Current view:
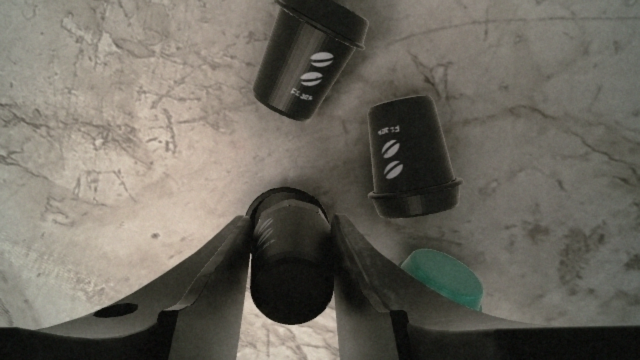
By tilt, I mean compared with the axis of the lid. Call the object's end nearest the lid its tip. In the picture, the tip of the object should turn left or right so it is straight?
right

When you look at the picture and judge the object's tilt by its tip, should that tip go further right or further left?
The tip should go further right.

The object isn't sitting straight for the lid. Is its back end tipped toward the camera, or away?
Away

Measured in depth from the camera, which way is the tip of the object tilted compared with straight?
Toward the camera

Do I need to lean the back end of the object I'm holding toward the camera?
Yes.

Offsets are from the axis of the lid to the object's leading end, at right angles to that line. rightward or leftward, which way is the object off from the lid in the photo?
rightward

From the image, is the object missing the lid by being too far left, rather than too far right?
No

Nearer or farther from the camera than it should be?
nearer
